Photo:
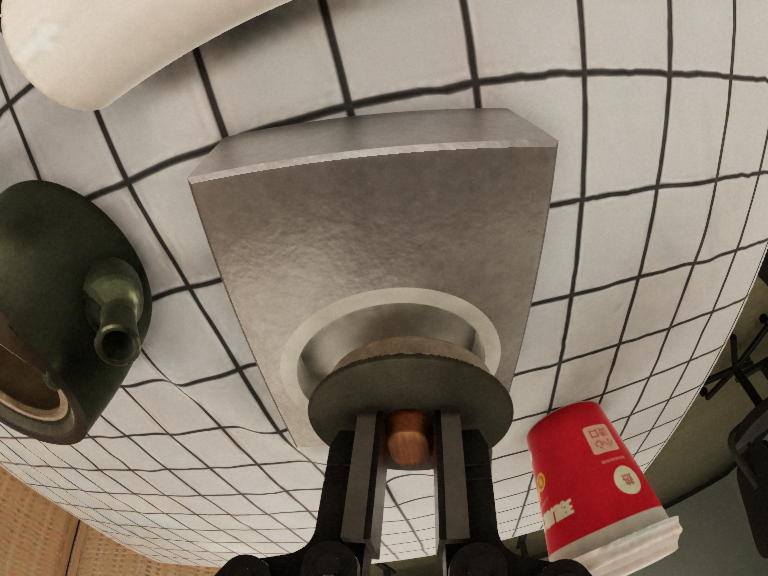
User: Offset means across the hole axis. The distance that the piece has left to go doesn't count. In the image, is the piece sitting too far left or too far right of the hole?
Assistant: Right

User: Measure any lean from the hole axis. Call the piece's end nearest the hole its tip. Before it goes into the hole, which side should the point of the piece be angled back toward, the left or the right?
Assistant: It should be angled back toward the left.

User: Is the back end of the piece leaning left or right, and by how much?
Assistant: Left, 8.6°

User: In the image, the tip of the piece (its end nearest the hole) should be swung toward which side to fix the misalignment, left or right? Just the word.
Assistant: left

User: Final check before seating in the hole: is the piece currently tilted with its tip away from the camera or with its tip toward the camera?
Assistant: It is tilted with its tip 1.6° away from the camera.
